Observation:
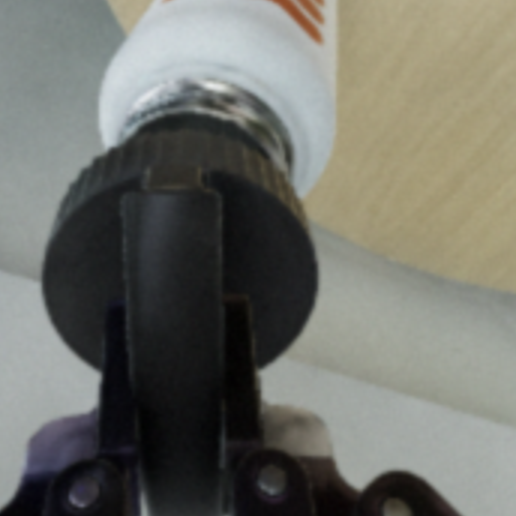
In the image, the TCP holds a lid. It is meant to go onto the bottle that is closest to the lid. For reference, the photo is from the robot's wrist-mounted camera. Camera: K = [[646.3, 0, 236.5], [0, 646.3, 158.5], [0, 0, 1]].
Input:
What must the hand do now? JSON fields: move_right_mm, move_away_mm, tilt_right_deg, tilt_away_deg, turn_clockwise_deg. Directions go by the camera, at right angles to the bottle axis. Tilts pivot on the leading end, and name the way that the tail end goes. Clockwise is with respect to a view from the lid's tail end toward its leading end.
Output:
{"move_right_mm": -1.5, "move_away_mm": 9.5, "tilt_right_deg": -9, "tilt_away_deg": 10, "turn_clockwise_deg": 0}
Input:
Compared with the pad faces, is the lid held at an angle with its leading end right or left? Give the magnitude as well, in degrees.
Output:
Right, 0.5°
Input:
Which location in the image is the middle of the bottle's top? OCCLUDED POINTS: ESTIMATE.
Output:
(196, 183)
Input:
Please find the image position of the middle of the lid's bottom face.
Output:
(182, 243)
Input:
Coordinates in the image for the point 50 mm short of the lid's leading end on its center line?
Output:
(181, 380)
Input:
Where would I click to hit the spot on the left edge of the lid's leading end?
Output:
(55, 216)
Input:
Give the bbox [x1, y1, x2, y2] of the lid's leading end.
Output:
[54, 127, 307, 342]
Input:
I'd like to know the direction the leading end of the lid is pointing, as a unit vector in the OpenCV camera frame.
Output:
[-0.07, -0.44, 0.90]
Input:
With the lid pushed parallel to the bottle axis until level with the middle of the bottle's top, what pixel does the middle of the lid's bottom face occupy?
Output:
(208, 162)
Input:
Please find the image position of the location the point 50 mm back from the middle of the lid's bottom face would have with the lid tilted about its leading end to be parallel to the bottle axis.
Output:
(134, 400)
